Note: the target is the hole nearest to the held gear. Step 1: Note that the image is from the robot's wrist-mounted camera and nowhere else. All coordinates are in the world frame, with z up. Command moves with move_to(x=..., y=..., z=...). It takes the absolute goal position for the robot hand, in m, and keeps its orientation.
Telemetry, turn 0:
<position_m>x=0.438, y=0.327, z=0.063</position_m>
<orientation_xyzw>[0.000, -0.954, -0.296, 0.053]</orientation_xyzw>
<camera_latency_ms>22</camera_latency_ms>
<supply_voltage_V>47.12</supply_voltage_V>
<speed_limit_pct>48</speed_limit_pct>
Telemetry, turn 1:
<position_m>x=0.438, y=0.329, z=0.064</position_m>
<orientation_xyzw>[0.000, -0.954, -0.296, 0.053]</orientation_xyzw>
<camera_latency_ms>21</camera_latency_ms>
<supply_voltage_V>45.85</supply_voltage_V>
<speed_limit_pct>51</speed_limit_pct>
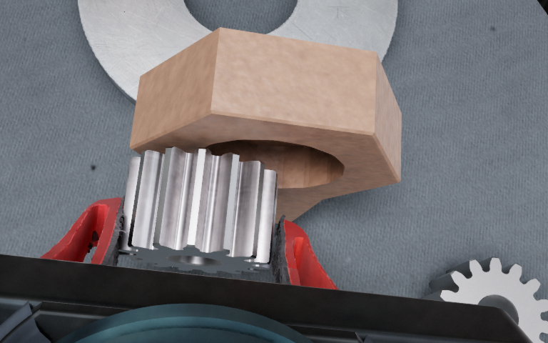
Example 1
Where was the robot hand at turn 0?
x=0.438, y=0.327, z=0.063
